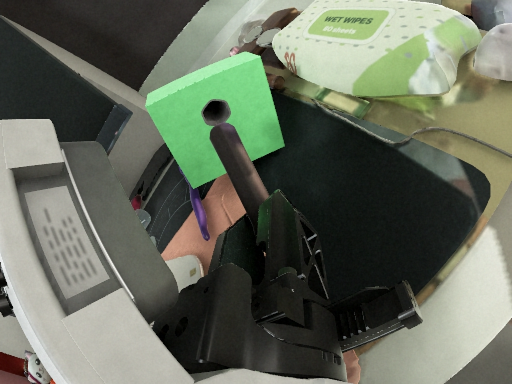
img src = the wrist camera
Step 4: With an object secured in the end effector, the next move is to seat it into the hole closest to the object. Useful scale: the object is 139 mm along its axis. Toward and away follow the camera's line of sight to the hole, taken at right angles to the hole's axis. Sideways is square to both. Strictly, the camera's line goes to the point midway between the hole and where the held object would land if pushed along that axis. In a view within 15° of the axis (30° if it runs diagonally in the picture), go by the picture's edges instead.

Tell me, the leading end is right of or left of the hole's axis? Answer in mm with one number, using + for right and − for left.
-3.9
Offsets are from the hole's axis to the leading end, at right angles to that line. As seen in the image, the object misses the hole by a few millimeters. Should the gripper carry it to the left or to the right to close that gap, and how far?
To the right, 3.9 mm
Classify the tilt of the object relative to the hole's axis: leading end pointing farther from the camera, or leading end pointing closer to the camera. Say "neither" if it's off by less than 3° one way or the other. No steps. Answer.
closer
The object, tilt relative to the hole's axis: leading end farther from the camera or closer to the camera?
closer
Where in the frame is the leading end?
(220, 129)
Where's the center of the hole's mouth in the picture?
(216, 112)
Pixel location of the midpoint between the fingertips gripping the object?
(264, 204)
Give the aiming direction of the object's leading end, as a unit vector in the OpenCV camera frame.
[-0.42, -0.82, 0.40]
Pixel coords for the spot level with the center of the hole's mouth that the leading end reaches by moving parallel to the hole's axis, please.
(211, 115)
